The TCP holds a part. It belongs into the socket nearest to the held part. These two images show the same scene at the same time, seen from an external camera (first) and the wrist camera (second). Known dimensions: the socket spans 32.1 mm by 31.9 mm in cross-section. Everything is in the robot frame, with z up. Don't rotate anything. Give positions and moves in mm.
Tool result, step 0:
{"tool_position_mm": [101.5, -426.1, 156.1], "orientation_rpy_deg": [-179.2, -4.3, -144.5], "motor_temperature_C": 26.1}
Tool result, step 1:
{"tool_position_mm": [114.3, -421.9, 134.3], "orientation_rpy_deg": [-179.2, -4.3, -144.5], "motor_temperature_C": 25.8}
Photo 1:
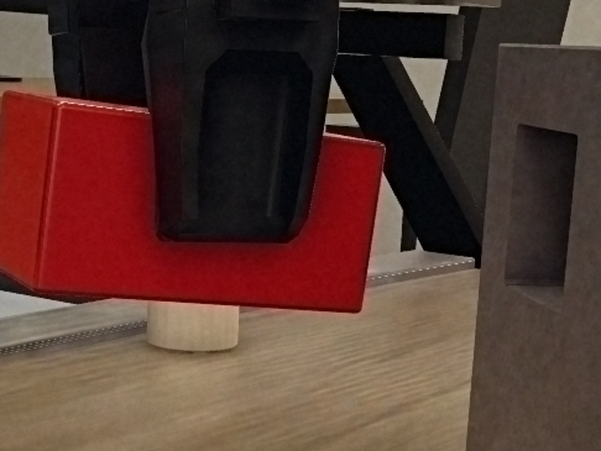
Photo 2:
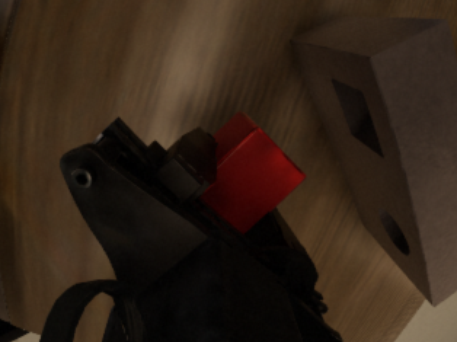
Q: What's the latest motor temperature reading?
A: 25.8 C
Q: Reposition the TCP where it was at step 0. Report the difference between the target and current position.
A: [-12.8, -4.2, 21.8]
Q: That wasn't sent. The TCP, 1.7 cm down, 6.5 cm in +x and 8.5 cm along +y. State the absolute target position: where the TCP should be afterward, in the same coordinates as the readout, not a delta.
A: [179.3, -336.9, 117.3]
